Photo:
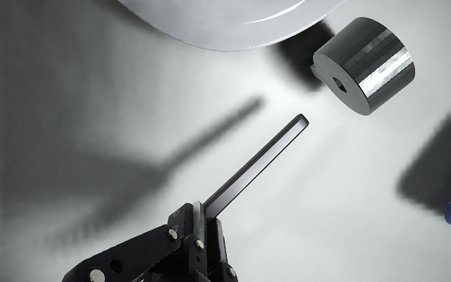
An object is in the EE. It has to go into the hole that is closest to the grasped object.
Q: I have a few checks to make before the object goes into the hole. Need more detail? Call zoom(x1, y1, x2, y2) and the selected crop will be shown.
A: zoom(250, 40, 370, 160)
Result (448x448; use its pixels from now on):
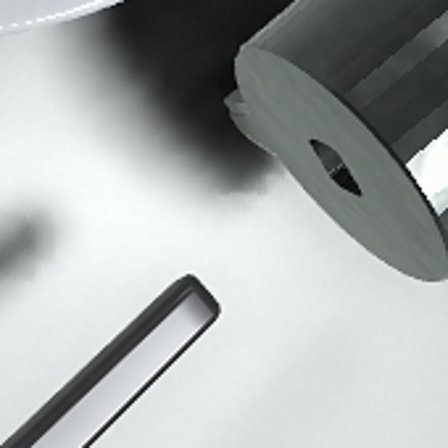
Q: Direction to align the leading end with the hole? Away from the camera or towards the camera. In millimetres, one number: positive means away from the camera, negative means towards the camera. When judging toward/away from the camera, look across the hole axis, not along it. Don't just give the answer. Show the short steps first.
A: Leading end at (206, 289), hole at (335, 167)
Gap along the axis ≈ 28.8 mm
Pushed straight in, it lands at (341, 179)
Its miss has a component of 3.9 px away from the camera
Scale that way ≈ 1.71 px/mm
Offset = 3.9 / 1.71 = 2.3 mm
So: -2.3
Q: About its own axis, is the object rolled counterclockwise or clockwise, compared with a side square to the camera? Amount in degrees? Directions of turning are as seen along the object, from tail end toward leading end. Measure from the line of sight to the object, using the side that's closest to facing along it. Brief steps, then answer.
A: Across its leading end, its midline runs from (190, 270) to (222, 308)
Square to the camera, that would run from (187, 271) to (225, 308)
So it's rolled about 20° clockwise
So: Clockwise, 20 deg
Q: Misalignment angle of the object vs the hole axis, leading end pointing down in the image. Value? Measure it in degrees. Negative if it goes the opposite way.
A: -5
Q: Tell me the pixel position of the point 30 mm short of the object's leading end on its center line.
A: (81, 409)
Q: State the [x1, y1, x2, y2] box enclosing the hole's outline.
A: [309, 139, 362, 196]
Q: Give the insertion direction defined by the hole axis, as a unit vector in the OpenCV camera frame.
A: [0.76, -0.64, -0.12]
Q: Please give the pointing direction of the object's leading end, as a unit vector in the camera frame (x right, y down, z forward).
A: [0.72, -0.69, 0.03]
